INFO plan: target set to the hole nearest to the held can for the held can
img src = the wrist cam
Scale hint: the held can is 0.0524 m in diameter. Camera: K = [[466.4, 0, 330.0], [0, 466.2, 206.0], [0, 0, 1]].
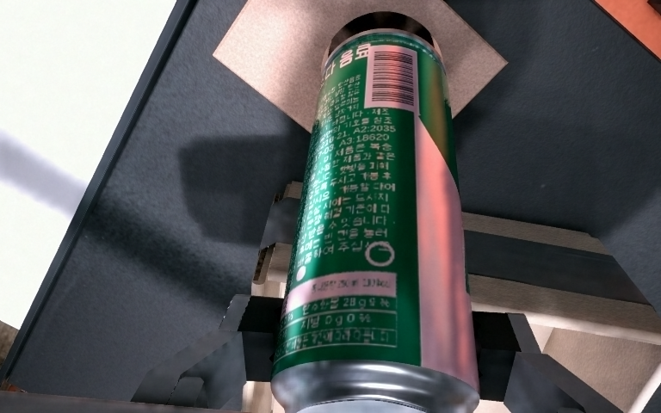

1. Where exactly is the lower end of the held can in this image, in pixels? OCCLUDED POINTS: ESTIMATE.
(383, 84)
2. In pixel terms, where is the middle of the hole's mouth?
(381, 77)
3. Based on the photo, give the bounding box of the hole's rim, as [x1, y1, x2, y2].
[321, 11, 443, 135]
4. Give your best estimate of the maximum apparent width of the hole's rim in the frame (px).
126 px
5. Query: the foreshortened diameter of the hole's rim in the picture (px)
121 px
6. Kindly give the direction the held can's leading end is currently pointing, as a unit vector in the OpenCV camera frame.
[0.09, -0.79, 0.61]
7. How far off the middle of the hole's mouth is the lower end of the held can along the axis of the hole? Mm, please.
Hard to tell when looking along the axis: probably 0 to 22 mm. A look from the side would settle it.
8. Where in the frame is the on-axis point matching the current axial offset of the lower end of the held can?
(381, 83)
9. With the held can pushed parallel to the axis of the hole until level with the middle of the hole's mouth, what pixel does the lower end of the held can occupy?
(382, 77)
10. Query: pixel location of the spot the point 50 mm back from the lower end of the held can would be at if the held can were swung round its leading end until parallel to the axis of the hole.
(384, 120)
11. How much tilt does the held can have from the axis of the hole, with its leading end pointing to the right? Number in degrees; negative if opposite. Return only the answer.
1
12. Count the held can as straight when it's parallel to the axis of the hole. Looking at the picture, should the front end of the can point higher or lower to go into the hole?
lower
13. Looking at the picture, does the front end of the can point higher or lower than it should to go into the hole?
higher
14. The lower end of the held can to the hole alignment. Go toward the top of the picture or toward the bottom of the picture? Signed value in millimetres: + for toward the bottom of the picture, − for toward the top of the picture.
0
